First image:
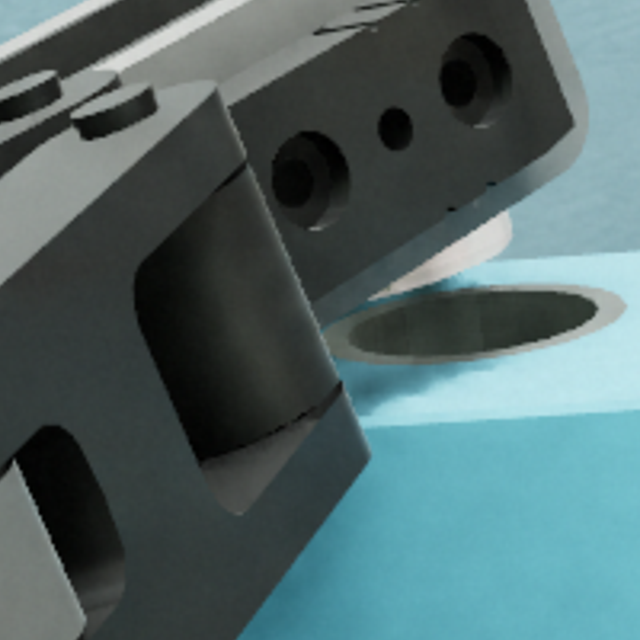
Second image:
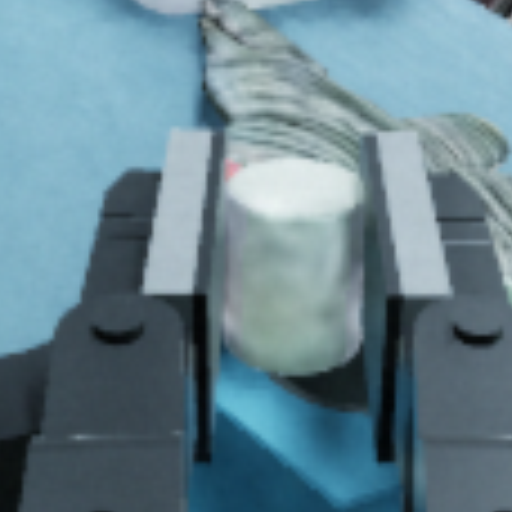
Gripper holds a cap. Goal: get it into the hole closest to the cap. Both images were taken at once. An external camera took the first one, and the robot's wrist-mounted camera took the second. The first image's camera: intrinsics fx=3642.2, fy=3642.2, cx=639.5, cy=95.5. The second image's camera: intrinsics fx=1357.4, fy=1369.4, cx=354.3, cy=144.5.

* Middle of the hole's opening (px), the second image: (347, 371)
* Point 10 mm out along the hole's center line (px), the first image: (456, 187)
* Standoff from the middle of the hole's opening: 2.8 mm
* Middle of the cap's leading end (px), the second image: (292, 342)
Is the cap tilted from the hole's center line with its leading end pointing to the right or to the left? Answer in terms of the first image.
Right
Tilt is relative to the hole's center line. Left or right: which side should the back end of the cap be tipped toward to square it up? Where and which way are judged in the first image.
Right
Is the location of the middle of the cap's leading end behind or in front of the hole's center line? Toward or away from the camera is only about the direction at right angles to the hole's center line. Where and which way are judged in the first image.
Behind
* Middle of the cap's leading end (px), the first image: (401, 274)
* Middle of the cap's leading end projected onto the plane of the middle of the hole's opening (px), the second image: (288, 362)
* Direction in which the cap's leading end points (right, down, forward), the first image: [0.26, 0.96, 0.13]
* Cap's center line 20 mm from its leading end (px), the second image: (296, 196)
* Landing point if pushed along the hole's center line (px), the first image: (406, 311)
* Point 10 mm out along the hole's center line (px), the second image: (361, 298)
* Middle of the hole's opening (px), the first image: (472, 322)
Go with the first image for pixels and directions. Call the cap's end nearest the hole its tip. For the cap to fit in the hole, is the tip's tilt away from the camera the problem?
No
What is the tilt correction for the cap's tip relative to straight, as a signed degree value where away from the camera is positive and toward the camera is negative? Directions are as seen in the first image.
+3°
